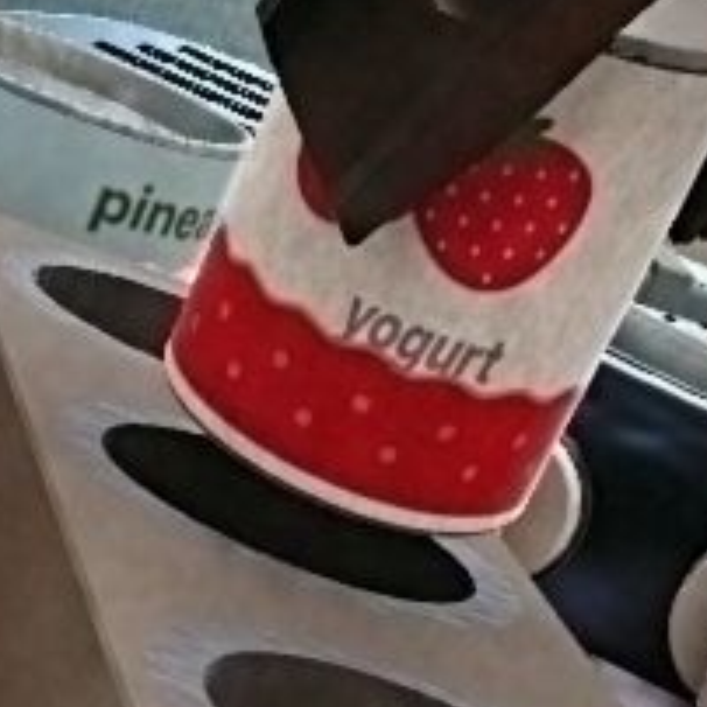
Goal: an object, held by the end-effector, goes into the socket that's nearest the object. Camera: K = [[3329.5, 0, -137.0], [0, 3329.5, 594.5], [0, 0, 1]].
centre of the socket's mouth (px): (288, 510)
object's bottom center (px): (342, 430)
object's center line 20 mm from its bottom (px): (413, 278)
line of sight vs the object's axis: 67 degrees
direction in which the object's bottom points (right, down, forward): [-0.32, 0.81, 0.49]
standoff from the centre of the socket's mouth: 11.0 mm
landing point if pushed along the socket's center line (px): (304, 516)

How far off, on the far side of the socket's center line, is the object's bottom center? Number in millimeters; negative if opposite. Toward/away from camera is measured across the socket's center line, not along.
0.5

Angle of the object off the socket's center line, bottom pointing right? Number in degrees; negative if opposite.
-1

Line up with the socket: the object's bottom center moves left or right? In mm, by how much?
2.0 mm left

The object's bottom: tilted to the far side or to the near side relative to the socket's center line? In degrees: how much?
12 degrees to the far side
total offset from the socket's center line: 2.0 mm
